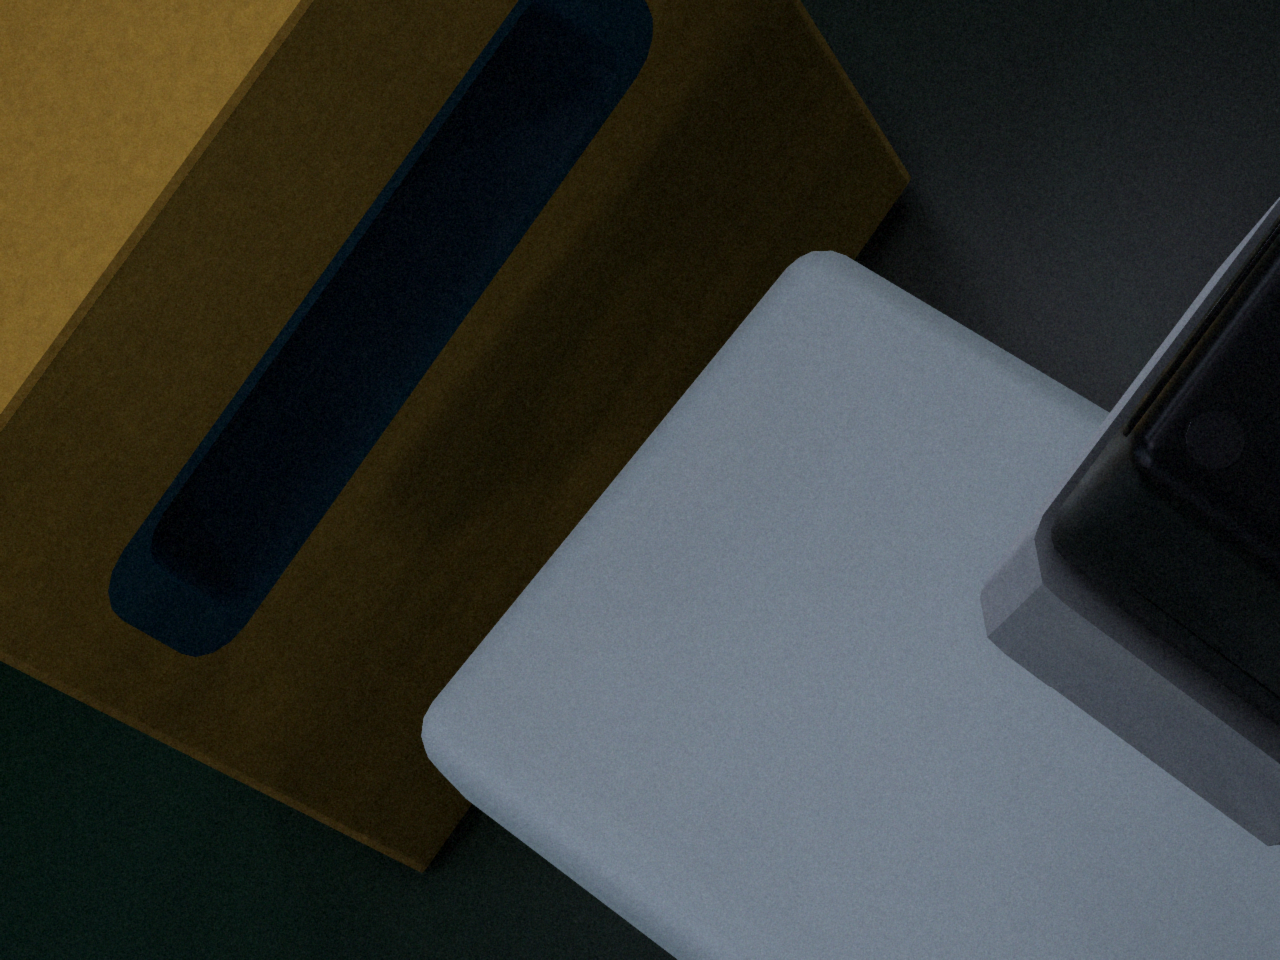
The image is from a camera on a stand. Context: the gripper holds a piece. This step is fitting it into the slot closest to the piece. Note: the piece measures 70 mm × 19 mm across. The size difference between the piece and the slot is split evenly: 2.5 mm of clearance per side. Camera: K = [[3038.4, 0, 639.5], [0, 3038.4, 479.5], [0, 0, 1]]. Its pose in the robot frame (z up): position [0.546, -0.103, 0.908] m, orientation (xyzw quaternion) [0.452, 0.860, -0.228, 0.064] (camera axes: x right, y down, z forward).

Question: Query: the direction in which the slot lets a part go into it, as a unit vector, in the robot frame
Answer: [0.00, -1.00, 0.00]
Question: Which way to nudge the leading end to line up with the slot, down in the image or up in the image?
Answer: Up
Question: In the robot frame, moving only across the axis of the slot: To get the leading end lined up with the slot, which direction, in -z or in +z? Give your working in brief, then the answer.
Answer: Move down in the image ≈ -4.4 mm, along [0.99, 0.00, -0.11]
Move away from the camera ≈ -14.6 mm, along [-0.11, 0.00, -0.99]
z: -4.4 × -0.11 + -14.6 × -0.99 = 14.9 mm
Answer: +z
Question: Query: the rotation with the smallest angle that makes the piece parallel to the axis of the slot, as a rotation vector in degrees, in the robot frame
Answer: [-1, 0, 1]
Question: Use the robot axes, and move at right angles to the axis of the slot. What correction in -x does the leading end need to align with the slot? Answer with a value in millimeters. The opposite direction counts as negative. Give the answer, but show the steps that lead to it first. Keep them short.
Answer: Move down in the image ≈ -4.4 mm, along [0.99, 0.00, -0.11]
Move away from the camera ≈ -14.6 mm, along [-0.11, 0.00, -0.99]
x: -4.4 × 0.99 + -14.6 × -0.11 = -2.8 mm
Answer: 2.8
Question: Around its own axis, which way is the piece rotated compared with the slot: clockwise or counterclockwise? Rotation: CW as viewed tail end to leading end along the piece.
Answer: Clockwise
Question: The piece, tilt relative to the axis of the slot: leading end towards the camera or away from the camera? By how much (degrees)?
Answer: 1 degree away
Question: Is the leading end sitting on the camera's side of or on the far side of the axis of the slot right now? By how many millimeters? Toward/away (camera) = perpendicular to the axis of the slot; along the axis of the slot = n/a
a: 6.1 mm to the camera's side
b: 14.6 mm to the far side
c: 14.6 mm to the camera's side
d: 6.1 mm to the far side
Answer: b
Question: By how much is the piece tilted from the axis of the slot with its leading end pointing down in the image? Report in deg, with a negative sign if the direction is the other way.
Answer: -1
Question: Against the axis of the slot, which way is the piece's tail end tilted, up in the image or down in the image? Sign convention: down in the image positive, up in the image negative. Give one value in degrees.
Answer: 1
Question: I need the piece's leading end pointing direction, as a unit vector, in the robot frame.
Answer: [-0.01, -1.00, -0.01]
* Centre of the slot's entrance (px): (391, 303)
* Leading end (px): (625, 504)
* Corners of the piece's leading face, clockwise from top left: (800, 234), (832, 304), (451, 774), (402, 721)
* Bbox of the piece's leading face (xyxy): [402, 234, 832, 774]
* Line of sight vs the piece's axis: 63 degrees
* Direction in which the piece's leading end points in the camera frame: [-0.74, -0.49, 0.46]
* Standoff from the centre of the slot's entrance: 29.5 mm
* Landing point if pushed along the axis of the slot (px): (428, 375)
